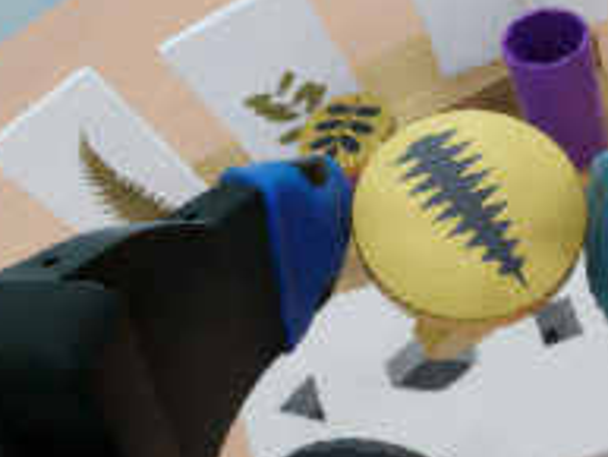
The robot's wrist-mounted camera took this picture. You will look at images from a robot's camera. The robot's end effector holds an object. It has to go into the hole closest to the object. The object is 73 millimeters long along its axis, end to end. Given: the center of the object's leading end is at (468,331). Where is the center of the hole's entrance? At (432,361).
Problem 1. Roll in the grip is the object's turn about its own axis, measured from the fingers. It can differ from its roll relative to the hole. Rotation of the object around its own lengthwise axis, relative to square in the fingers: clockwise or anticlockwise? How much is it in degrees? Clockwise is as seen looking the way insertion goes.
Anticlockwise, 33 degrees

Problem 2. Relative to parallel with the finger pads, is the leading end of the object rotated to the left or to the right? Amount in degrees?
0 degrees

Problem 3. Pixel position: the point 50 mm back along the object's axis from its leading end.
(469,259)

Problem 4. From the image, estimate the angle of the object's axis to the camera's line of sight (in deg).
17 degrees

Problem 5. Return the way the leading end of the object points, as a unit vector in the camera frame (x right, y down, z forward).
[0.01, 0.30, 0.95]

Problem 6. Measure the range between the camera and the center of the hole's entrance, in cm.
21.9 cm

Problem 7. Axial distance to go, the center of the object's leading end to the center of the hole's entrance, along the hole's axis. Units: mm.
Can't tell exactly from nearly end-on: probably 29 to 52 mm. A side view would settle it.

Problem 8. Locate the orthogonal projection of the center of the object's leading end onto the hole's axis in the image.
(427,330)
